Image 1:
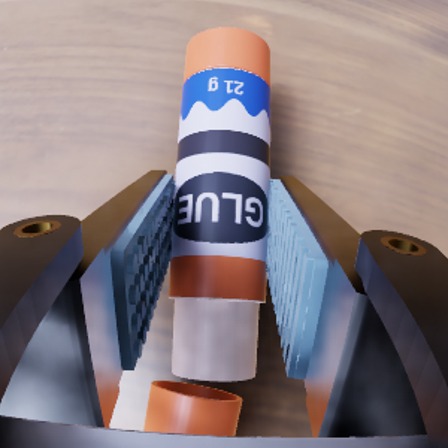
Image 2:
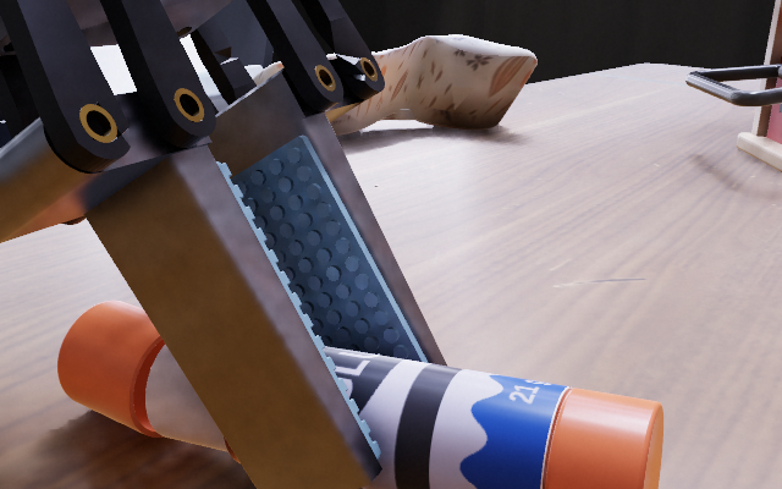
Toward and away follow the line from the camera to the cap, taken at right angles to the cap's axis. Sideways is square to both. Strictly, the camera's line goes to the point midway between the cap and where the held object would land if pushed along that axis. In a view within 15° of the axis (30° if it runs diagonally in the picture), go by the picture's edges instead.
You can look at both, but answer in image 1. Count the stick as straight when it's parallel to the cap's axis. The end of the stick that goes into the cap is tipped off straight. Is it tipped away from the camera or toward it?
away

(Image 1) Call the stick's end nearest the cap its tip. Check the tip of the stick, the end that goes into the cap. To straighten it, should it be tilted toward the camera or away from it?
Toward the camera

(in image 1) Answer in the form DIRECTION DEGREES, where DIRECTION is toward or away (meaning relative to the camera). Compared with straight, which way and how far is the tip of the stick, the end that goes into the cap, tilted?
away 5

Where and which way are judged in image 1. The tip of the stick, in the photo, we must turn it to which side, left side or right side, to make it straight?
left

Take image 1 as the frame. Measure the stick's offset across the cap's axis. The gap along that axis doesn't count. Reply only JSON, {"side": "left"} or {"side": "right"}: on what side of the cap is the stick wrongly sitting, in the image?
{"side": "right"}

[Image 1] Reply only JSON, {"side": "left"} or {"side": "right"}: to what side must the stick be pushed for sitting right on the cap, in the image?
{"side": "left"}

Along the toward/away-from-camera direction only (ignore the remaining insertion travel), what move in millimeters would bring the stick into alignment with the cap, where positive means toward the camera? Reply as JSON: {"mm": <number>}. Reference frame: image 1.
{"mm": -2.7}

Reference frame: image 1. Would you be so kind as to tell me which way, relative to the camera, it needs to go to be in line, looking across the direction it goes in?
Away from the camera
